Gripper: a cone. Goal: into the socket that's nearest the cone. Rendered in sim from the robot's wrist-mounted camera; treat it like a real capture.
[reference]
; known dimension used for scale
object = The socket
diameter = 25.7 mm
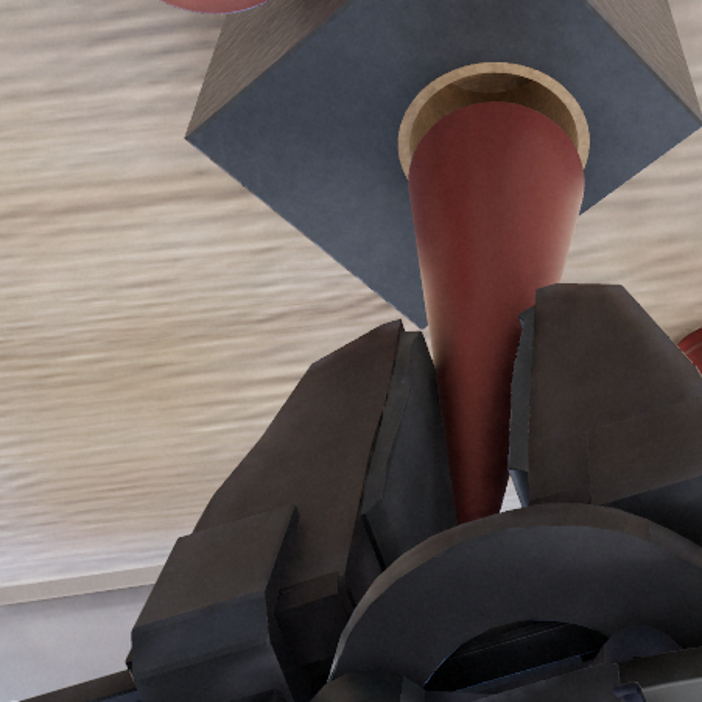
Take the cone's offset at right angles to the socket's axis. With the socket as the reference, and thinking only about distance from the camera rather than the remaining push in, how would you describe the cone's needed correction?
Further from the camera

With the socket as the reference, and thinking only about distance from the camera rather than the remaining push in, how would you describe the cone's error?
Closer to the camera than the target

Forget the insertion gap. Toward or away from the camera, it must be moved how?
Away from the camera

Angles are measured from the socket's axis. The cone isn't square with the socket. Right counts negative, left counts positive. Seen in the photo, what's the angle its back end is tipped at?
2°

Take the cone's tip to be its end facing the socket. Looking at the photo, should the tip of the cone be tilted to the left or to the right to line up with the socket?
To the left.

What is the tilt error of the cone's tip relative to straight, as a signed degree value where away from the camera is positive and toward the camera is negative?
+11°
